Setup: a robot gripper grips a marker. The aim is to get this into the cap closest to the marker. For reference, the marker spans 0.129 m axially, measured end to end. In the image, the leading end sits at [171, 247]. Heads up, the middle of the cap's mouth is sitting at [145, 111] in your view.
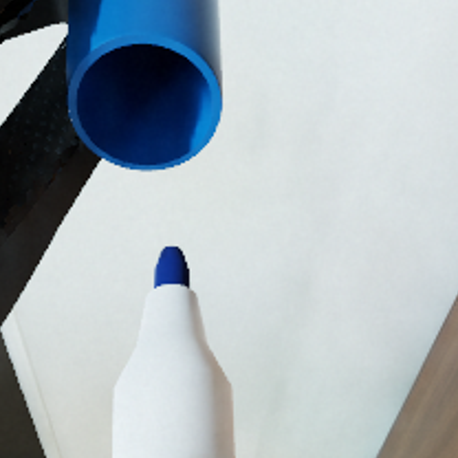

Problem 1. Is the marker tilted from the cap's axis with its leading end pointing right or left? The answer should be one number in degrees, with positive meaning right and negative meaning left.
0
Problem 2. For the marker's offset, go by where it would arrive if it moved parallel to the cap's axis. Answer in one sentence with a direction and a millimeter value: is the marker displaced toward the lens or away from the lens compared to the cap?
It is displaced 9.6 mm away from the lens.
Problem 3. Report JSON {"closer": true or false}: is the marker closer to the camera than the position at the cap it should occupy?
{"closer": false}
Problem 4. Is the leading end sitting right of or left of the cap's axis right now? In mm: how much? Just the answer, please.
2.6 mm right
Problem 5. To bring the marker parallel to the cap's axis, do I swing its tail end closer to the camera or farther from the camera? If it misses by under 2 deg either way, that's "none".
none
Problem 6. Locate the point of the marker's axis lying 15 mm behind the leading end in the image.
[172, 371]
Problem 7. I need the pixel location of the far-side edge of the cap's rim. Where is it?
[147, 165]
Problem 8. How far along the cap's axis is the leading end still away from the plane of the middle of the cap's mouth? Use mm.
8.0 mm
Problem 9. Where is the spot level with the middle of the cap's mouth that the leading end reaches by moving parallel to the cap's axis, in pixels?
[170, 184]
